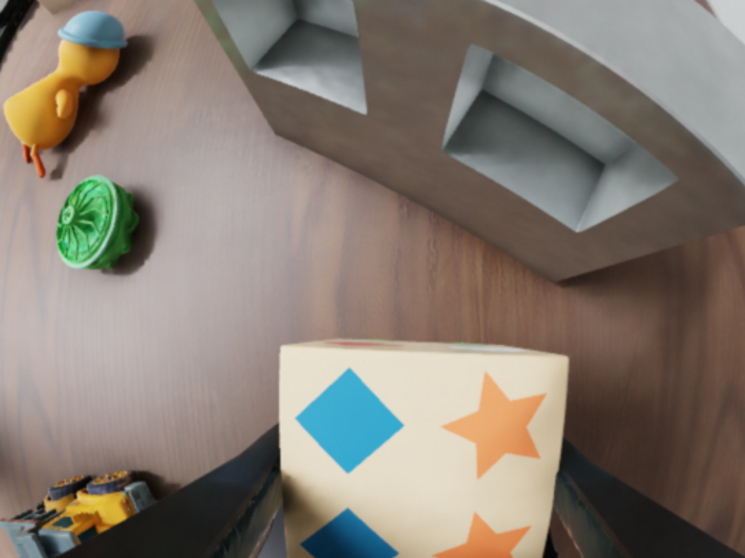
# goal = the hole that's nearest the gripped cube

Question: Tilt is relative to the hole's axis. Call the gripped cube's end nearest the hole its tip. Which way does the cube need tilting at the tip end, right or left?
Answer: Right

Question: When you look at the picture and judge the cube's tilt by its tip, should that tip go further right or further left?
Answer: The tip should go further right.

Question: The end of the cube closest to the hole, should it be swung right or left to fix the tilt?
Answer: It should be swung right.

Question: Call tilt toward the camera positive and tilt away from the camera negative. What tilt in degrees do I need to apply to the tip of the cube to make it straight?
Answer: -3°

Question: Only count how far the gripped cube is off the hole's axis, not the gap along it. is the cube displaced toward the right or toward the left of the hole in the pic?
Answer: toward the left

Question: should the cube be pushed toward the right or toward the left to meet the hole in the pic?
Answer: toward the right

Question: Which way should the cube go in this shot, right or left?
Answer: It should go right.

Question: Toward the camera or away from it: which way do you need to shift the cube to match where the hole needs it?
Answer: Toward

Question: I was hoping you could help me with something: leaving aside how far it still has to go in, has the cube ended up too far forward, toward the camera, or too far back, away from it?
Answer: back

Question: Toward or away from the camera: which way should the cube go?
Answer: Toward the camera
